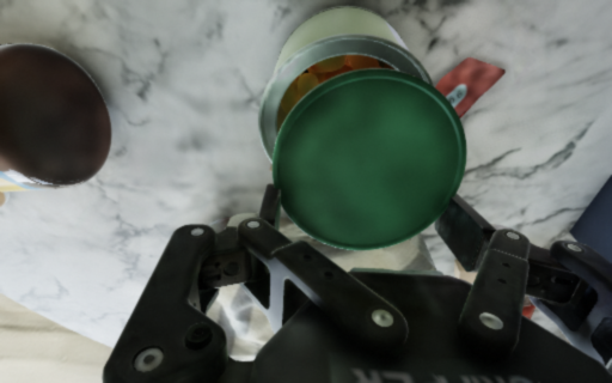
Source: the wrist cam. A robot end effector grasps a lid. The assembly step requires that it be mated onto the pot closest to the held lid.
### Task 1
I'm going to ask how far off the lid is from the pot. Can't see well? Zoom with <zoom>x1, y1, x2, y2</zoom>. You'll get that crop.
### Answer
<zoom>160, 0, 540, 380</zoom>
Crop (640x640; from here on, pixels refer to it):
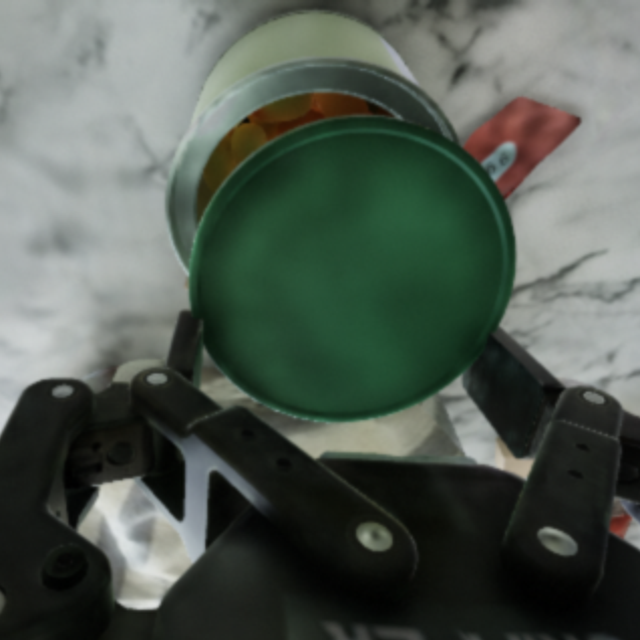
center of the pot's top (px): (310, 220)
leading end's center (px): (347, 283)
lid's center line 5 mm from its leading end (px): (351, 290)
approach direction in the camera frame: [0.04, -0.65, 0.76]
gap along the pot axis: 15.0 mm
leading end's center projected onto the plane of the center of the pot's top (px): (342, 254)
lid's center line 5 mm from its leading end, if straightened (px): (349, 294)
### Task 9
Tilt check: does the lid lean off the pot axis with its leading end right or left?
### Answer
left
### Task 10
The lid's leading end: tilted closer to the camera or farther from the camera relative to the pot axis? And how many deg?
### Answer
farther, 13 degrees
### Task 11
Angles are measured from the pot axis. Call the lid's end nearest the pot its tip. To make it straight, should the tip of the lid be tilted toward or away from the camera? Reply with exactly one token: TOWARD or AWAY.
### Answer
TOWARD
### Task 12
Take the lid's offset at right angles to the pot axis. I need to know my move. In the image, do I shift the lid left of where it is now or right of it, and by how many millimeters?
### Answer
Left of it, 7.7 mm
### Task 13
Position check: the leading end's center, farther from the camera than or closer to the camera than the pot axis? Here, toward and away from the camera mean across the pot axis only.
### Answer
farther
